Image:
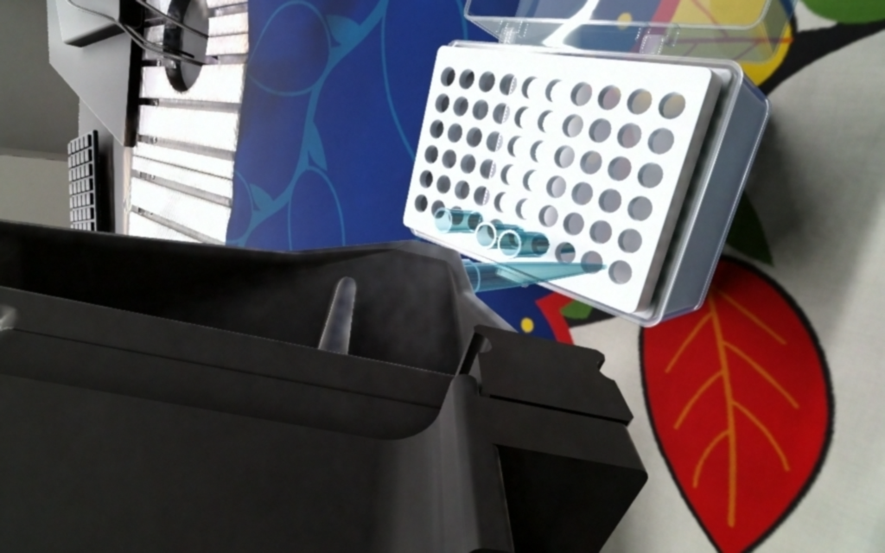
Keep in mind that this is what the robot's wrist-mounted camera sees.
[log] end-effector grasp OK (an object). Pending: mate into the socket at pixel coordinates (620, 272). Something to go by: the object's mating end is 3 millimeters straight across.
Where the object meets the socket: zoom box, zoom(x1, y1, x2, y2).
zoom(520, 170, 690, 340)
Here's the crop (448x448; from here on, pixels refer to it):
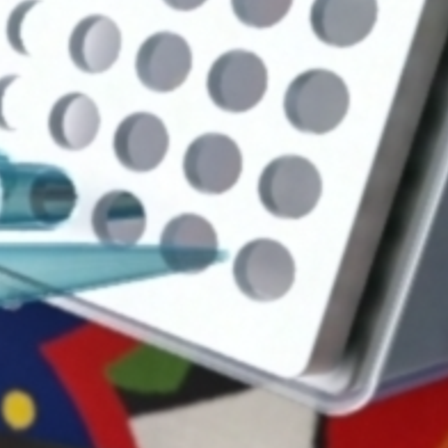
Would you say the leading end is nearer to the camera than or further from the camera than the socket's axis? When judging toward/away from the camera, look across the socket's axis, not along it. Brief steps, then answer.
Leading end at (225, 255), socket at (263, 270)
Gap along the axis ≈ 17.0 mm
Pushed straight in, it lands at (288, 252)
Its miss has a component of 25.4 px nearer to the camera
Scale that way ≈ 7.92 px/mm
Offset = 25.4 / 7.92 = 3.2 mm
Answer: Nearer
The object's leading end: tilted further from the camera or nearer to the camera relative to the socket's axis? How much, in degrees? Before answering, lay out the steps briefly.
Leading end at (225, 255)
30 mm back along its center line: (35, 271)
If it were straight, that would be at (87, 262)
The difference has a component of 55.7 px further from the camera
At about 8.78 px/mm, that's 55.7 / 8.78 = 6.3 mm
Its tail end leans asin(6.3 / 30) = 12° that way, so its leading end points nearer to the camera
Answer: Nearer, 12 deg
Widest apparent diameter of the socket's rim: 64 px
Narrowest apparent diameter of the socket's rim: 61 px
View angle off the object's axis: 38 deg
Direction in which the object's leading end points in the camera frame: [0.81, -0.06, 0.58]
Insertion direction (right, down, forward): [0.67, -0.04, 0.74]
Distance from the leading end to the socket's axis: 3.8 mm
